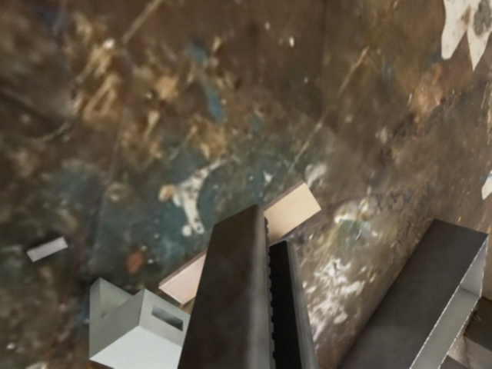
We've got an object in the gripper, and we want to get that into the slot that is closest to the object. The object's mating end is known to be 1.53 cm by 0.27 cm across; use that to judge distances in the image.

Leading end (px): (171, 294)
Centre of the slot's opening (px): (168, 317)
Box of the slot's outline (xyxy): [151, 303, 182, 331]
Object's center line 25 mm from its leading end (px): (216, 262)
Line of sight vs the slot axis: 54°
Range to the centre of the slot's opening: 12.7 cm
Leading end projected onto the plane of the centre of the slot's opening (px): (164, 298)
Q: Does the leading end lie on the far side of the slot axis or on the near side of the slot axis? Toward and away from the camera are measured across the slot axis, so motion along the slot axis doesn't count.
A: Far side
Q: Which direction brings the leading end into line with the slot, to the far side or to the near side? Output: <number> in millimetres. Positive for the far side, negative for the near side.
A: -4.1
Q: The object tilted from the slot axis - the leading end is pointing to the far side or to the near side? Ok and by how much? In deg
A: 1° to the near side
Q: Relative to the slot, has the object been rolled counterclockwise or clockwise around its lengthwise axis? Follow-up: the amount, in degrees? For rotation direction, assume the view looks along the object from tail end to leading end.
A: 1° clockwise
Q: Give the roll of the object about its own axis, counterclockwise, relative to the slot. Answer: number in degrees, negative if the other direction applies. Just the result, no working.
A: -1
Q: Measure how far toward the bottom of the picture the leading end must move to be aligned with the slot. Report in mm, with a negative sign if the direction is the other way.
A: 7.4
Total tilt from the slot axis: 1°
